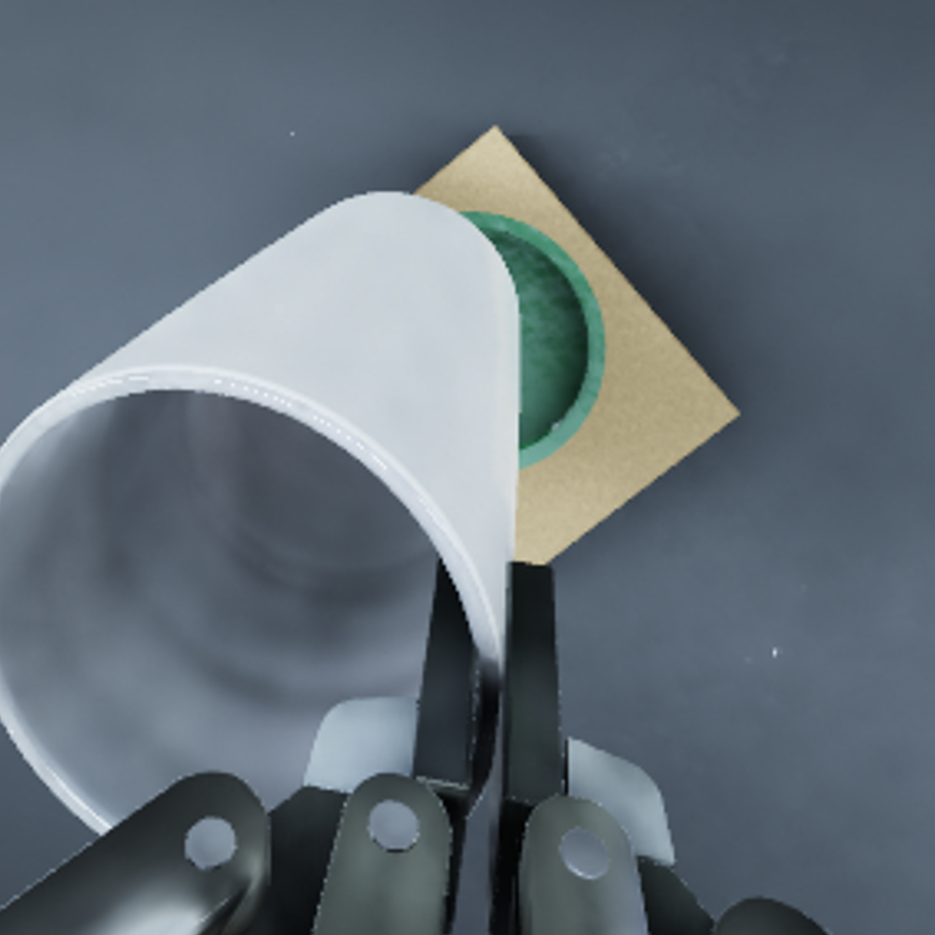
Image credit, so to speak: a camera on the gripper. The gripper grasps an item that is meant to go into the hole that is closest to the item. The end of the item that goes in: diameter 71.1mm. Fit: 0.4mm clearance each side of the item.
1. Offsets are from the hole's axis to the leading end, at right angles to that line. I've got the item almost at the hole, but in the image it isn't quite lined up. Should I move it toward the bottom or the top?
bottom
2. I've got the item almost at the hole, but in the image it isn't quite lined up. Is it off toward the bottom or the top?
top
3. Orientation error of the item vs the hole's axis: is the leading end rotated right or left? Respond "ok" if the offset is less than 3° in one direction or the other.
ok
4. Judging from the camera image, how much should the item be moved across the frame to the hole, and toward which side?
15 mm toward the right
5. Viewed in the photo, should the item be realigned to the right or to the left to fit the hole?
Right
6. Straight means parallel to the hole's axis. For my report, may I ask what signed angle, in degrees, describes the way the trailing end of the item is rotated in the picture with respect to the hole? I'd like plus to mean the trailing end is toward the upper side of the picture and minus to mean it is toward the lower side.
-19°
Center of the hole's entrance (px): [473, 339]
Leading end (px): [395, 310]
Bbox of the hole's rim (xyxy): [366, 227, 588, 457]
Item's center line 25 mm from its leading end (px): [375, 347]
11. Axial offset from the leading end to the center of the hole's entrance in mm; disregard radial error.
Unclear when looking along the axis: probably 32 to 63 mm. A side view would settle it.
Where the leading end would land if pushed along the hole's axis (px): [427, 304]
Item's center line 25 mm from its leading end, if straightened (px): [372, 314]
